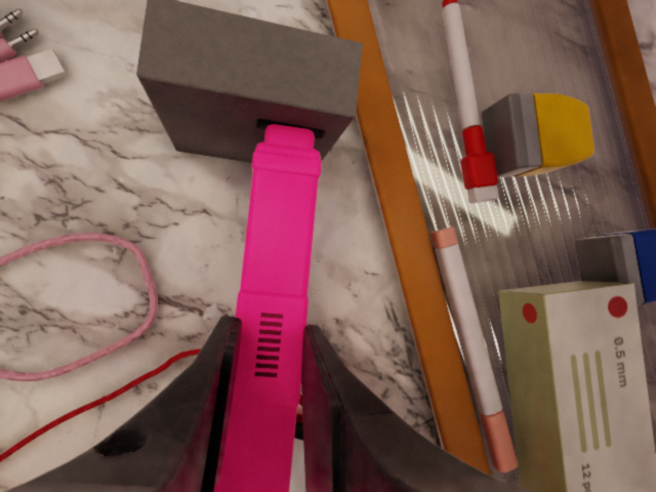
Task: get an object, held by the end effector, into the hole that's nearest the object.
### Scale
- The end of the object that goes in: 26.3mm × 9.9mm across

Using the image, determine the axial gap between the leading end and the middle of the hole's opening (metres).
0.000 m

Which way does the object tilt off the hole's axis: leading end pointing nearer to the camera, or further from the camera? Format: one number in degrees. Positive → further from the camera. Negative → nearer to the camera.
1

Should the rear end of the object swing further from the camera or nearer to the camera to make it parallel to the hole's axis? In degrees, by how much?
Further, 1°

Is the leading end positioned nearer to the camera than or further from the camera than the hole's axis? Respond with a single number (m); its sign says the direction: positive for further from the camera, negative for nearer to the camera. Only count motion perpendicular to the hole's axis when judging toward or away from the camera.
-0.002

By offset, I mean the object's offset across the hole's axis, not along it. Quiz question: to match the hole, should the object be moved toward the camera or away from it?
Away from it

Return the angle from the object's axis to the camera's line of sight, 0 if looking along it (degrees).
69°

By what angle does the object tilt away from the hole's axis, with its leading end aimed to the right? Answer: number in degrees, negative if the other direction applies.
0

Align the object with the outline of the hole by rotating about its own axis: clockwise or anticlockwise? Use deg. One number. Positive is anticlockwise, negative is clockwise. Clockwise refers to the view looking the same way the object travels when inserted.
-4

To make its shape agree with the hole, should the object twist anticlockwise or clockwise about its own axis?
Clockwise

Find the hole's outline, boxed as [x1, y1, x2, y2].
[255, 118, 327, 139]

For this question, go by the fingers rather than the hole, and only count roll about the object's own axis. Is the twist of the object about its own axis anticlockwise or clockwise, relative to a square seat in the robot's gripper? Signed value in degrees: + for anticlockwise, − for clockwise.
1

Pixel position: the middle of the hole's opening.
[291, 129]

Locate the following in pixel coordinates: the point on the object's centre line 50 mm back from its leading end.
[278, 253]

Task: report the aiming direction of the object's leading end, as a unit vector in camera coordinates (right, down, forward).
[0.09, -0.99, 0.10]

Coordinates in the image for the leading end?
[290, 127]

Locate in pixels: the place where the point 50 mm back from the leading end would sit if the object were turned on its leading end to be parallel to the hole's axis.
[276, 253]

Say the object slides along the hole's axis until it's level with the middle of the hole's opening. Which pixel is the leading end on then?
[290, 127]
